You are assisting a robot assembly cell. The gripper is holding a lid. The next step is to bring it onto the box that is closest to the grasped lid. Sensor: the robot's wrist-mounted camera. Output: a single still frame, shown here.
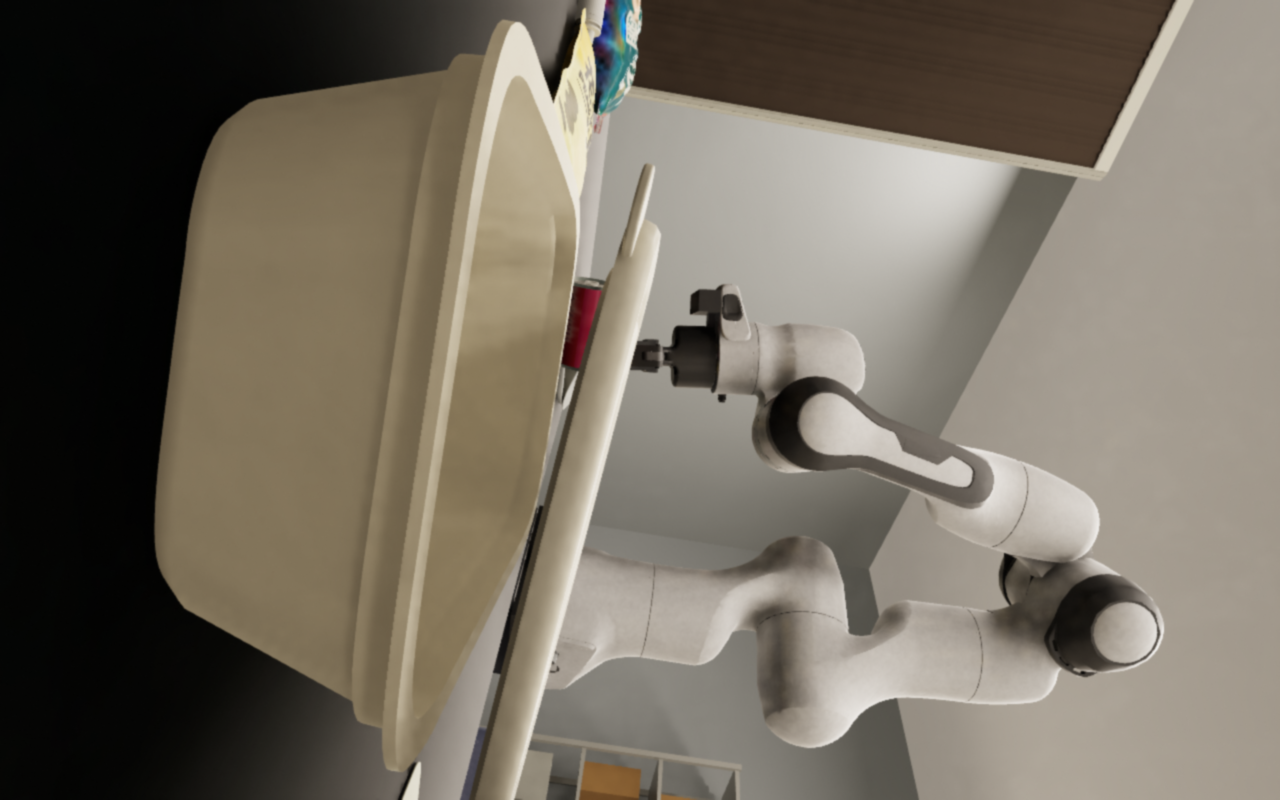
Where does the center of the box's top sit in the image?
(528, 381)
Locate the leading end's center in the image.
(574, 477)
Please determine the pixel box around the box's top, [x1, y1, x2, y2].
[400, 23, 580, 770]
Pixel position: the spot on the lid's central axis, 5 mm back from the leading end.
(592, 482)
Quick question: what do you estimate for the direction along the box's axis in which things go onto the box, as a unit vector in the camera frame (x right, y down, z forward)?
[-0.99, -0.16, -0.03]
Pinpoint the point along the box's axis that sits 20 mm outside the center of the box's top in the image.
(605, 394)
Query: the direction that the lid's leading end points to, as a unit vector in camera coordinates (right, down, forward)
[-0.97, -0.25, -0.02]
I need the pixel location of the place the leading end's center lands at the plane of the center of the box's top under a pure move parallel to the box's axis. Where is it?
(516, 468)
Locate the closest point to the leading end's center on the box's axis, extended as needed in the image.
(587, 391)
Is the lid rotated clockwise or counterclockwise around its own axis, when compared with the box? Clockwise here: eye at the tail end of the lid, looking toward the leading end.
Counterclockwise
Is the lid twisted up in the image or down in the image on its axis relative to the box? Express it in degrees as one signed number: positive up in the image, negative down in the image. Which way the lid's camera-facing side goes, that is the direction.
-2
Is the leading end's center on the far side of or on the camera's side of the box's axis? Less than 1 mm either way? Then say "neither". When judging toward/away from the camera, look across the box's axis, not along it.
Far side
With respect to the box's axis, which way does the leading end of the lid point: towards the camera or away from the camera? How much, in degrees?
0 degrees
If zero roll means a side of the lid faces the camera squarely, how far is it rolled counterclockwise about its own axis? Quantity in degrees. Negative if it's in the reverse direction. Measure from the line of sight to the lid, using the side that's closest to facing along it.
13
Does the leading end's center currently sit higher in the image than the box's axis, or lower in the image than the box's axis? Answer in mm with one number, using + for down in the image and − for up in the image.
22.8
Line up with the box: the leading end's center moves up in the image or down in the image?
Up
